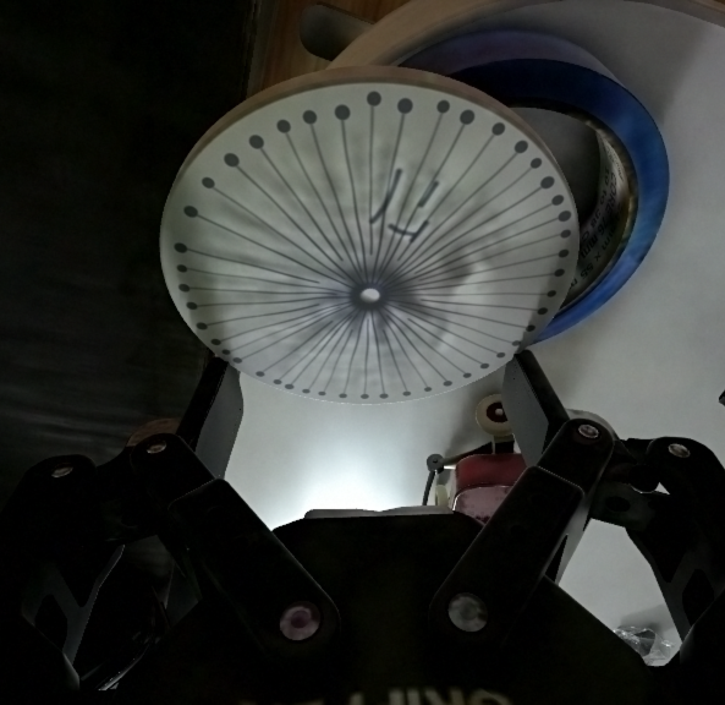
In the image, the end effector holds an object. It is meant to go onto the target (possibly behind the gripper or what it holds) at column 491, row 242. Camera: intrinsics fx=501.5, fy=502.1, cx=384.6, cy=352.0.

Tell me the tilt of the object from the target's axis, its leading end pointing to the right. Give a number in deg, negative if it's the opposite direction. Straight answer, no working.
0

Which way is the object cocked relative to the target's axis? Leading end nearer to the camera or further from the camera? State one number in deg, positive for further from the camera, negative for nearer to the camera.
-4

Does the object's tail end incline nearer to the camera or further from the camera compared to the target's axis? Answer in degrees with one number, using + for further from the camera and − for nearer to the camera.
+4

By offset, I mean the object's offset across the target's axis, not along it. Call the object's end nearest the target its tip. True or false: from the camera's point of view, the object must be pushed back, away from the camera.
True

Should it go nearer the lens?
No

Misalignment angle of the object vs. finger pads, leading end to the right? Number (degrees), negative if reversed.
0

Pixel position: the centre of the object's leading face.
(372, 272)

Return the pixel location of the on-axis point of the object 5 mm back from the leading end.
(373, 285)

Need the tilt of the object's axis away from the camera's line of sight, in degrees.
41°

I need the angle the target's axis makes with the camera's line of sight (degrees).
36°

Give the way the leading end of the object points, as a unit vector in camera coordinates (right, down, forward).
[-0.04, -0.76, 0.64]

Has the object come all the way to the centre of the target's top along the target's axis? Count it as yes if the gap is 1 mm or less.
No

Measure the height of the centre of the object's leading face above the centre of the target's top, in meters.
0.0133 m

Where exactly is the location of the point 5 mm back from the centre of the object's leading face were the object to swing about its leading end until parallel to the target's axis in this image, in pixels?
(372, 284)

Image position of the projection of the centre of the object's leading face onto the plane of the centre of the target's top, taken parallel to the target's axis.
(371, 243)
